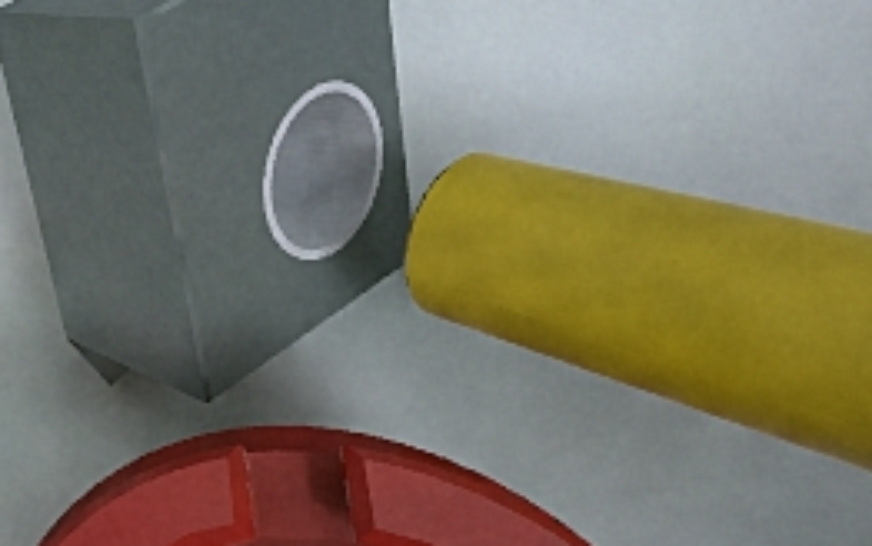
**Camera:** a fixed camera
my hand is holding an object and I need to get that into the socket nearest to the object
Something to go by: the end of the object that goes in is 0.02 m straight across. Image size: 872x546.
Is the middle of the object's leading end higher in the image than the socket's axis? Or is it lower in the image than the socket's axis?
lower

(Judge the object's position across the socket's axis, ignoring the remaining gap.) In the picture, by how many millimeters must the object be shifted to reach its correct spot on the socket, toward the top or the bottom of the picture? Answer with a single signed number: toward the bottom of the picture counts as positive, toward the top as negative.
-4.3 mm

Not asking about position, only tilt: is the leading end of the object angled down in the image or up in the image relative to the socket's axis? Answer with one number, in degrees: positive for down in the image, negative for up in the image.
-4

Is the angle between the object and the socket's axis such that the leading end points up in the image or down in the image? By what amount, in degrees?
4 degrees up

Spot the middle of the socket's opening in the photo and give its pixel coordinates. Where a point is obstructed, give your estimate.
[325, 171]

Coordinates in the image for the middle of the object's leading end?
[454, 232]

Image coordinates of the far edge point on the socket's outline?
[373, 181]

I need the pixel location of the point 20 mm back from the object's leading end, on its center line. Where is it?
[658, 290]

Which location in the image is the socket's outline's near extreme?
[274, 160]

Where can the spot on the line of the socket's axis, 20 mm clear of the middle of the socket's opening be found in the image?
[486, 201]

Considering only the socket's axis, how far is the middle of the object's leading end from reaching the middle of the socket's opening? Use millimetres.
17.0 mm

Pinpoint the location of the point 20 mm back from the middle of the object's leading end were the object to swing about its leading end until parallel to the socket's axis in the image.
[661, 278]

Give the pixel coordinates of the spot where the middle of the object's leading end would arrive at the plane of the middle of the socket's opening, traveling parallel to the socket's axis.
[321, 203]

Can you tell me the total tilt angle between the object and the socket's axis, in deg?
4
